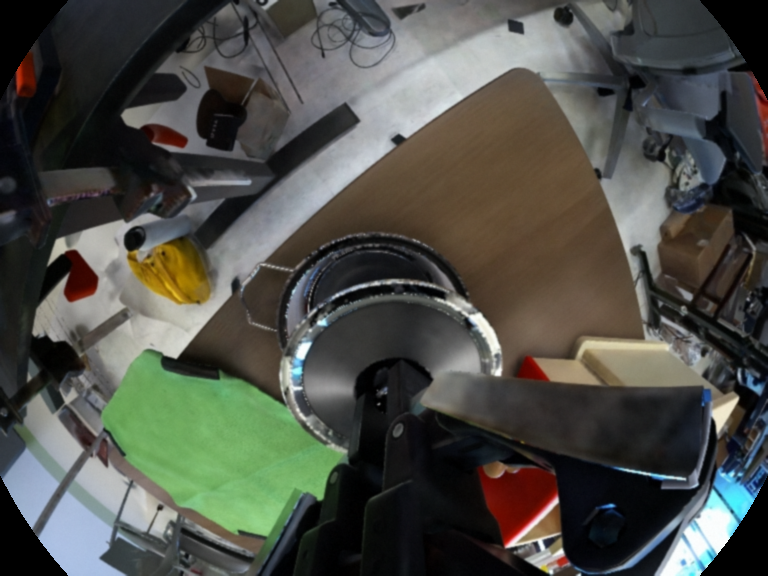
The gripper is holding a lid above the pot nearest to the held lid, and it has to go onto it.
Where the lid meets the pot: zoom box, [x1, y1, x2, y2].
[180, 50, 560, 430]
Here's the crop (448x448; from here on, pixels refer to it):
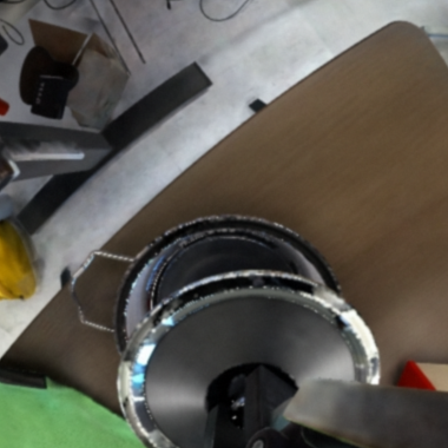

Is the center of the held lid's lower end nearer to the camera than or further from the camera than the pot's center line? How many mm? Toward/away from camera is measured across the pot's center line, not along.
12.8 mm further

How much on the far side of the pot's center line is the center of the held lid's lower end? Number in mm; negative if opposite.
12.8

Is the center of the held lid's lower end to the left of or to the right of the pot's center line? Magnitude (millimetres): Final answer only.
6.1 mm right

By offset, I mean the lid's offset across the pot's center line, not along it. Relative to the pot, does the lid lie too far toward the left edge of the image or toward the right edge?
It lies too far toward the right edge.

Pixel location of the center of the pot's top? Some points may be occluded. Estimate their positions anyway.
(230, 335)

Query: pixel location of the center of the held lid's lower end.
(251, 396)

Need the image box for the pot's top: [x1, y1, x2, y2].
[111, 216, 346, 423]

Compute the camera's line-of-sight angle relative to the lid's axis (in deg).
38

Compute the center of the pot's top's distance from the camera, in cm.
14.5 cm

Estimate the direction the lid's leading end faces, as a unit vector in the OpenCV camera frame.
[-0.05, -0.32, 0.94]

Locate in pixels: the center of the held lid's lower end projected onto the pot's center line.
(232, 369)

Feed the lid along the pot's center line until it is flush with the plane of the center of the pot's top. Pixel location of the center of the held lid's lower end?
(247, 359)
